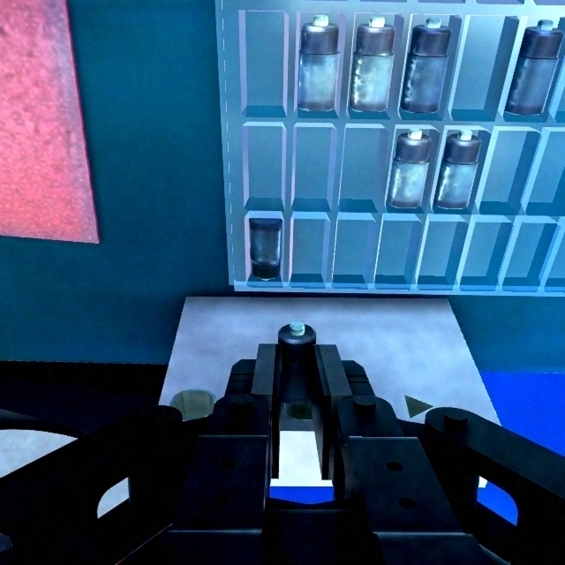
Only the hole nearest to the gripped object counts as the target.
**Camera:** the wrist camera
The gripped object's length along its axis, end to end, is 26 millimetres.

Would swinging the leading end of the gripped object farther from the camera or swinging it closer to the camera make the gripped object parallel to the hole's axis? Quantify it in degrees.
farther, 6 degrees
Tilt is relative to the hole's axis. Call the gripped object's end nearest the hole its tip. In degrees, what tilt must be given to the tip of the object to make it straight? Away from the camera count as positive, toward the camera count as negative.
+6°
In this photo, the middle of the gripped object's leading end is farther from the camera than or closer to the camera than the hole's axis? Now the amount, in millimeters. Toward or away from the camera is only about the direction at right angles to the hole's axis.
closer, 1.7 mm
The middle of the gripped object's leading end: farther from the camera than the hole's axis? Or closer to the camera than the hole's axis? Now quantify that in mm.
closer, 1.7 mm
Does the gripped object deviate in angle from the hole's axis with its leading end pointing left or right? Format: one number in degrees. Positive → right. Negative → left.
0
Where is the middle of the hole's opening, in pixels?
(304, 405)
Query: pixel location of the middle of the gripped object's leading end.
(295, 394)
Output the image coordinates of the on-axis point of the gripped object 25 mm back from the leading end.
(297, 328)
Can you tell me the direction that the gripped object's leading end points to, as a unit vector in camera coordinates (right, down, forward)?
[-0.01, 0.87, 0.49]
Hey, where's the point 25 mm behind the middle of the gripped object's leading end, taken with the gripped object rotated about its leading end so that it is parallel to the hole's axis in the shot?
(297, 334)
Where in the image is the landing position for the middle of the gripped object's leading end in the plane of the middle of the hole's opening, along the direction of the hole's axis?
(295, 408)
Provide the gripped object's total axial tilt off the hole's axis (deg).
6 degrees
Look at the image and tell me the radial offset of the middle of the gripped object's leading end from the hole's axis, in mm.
3.5 mm
